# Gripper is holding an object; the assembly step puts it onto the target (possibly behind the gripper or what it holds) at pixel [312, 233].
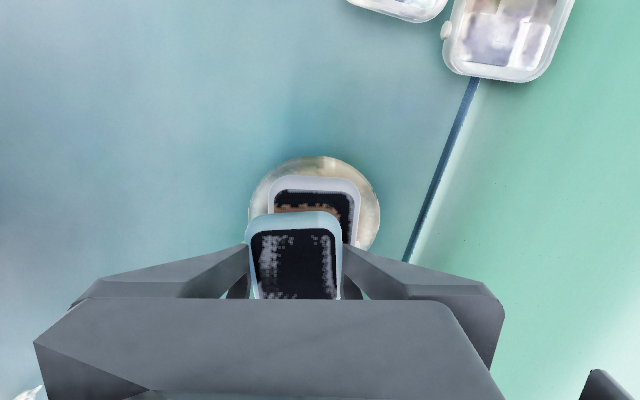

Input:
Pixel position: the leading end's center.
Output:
(296, 256)
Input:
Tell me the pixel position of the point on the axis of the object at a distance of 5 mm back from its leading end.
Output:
(296, 264)
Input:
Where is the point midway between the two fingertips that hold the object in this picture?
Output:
(296, 257)
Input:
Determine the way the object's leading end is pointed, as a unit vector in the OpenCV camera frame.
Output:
[-0.02, -0.46, 0.89]
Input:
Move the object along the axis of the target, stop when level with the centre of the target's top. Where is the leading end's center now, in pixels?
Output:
(296, 254)
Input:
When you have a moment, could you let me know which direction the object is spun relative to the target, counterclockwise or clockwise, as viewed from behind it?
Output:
Counterclockwise
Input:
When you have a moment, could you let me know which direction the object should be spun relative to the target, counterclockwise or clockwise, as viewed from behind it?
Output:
Clockwise
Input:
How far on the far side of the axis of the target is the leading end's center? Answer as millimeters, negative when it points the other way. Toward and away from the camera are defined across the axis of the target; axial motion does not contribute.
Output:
10.3
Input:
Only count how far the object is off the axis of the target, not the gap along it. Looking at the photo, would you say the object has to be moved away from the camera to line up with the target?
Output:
No
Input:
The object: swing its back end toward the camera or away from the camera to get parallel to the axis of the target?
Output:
toward
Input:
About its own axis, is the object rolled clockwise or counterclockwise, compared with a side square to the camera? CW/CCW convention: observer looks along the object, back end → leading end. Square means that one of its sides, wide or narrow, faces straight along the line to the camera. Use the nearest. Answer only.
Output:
counterclockwise
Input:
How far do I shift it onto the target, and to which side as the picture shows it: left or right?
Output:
6.2 mm to the right
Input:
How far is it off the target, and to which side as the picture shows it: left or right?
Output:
6.2 mm to the left
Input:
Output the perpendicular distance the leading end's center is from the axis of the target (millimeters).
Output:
12.0
